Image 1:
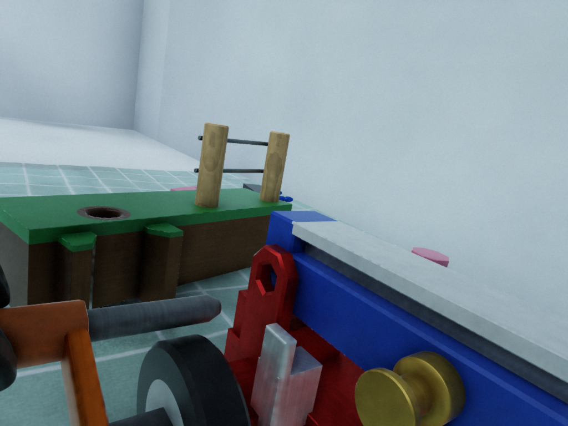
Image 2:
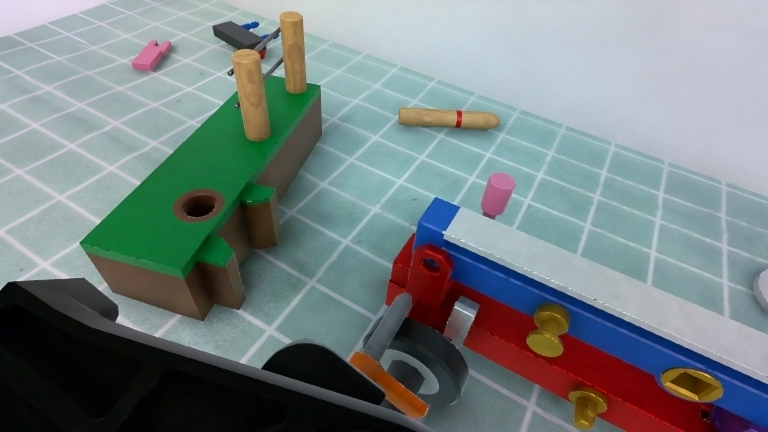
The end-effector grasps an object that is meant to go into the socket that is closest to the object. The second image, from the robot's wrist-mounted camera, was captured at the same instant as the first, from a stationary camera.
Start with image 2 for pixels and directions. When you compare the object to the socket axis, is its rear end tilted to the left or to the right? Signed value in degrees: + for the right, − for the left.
1

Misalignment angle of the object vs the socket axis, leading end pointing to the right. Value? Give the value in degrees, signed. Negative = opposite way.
-1

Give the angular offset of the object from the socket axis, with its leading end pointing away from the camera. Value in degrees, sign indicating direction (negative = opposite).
1

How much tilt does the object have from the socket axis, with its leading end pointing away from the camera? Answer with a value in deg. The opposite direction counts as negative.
1

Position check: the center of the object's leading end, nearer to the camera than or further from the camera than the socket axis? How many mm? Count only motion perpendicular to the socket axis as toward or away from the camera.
10 mm further

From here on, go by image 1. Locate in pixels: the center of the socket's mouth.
[265, 278]

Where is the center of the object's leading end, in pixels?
[218, 306]

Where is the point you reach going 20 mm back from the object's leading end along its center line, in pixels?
[152, 316]

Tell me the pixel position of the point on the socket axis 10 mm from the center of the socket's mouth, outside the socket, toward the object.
[237, 281]

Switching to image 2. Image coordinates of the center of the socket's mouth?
[430, 267]

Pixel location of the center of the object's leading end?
[407, 295]

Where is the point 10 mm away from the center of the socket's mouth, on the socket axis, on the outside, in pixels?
[420, 282]

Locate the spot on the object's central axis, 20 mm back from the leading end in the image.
[387, 329]

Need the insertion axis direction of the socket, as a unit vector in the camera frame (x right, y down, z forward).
[0.48, -0.60, 0.64]

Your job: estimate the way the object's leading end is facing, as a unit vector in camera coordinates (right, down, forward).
[0.47, -0.59, 0.66]

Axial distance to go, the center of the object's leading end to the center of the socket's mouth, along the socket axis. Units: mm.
13 mm

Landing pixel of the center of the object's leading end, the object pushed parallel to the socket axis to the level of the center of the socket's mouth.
[419, 275]

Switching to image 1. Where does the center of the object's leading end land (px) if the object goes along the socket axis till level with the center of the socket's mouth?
[254, 300]

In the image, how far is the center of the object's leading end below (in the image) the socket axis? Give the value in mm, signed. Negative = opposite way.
6

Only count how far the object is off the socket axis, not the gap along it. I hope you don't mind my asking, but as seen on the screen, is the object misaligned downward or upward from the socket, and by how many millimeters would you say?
Downward, 6 mm
